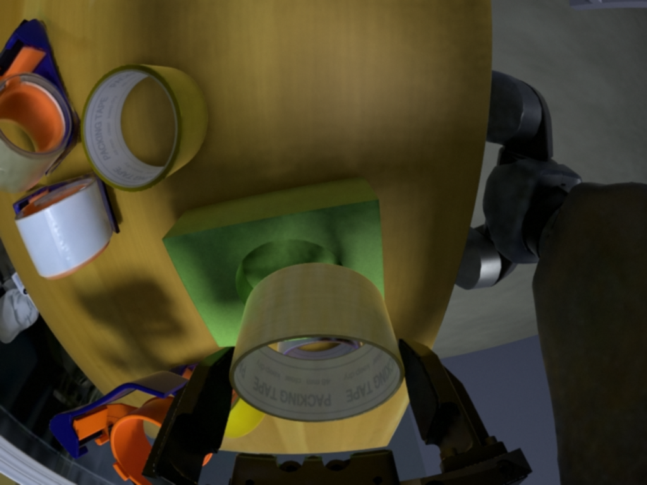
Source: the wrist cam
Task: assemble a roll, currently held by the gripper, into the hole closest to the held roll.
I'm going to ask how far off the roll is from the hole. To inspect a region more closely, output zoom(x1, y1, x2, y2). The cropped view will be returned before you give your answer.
zoom(160, 130, 490, 460)
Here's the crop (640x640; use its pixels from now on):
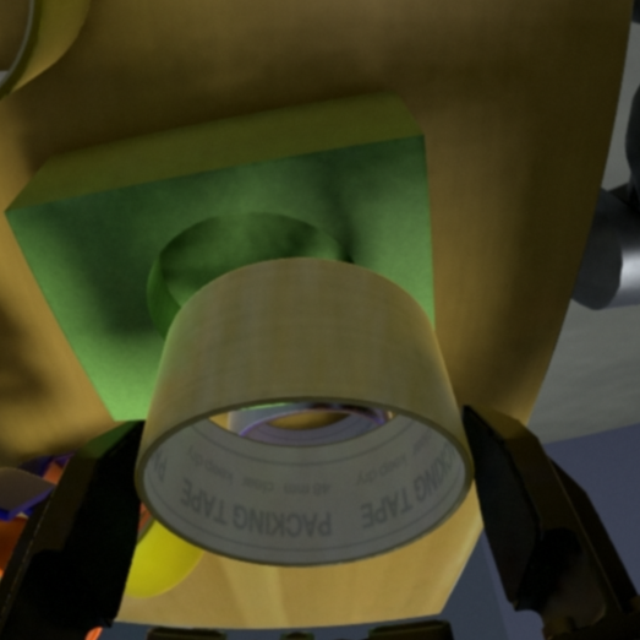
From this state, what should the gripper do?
Move the roll 15.2 mm to the left and 13.8 mm further from the camera. Then guide it straight in.
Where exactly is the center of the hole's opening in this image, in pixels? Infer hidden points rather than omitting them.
(255, 307)
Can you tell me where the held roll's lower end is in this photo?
(301, 370)
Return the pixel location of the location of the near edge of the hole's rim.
(253, 211)
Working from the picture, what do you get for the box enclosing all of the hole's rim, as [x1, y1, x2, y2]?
[147, 211, 364, 382]
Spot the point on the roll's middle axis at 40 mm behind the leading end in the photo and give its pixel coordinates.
(304, 486)
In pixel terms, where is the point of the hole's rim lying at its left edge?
(147, 305)
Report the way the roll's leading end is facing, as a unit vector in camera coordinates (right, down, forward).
[-0.04, -0.50, 0.87]
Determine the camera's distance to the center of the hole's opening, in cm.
20.3 cm
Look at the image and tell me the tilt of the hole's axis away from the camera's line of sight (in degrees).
39 deg
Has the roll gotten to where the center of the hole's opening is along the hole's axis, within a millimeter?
No
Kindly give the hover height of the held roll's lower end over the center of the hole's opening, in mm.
45.4 mm
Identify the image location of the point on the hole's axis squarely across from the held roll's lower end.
(250, 400)
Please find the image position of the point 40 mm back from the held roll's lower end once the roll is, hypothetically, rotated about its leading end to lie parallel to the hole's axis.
(307, 486)
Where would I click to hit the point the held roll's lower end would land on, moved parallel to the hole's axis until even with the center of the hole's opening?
(296, 278)
